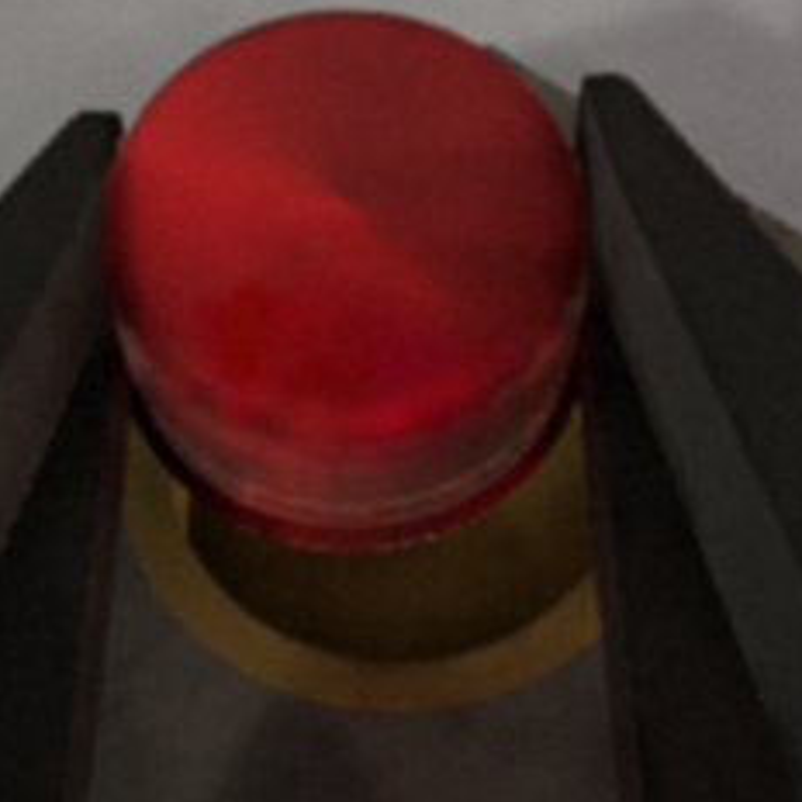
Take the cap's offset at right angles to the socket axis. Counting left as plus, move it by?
-3.1 mm

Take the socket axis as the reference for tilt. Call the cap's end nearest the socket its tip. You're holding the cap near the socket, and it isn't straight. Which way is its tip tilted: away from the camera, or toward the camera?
away

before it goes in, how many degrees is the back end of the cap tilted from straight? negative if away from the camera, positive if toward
+9°
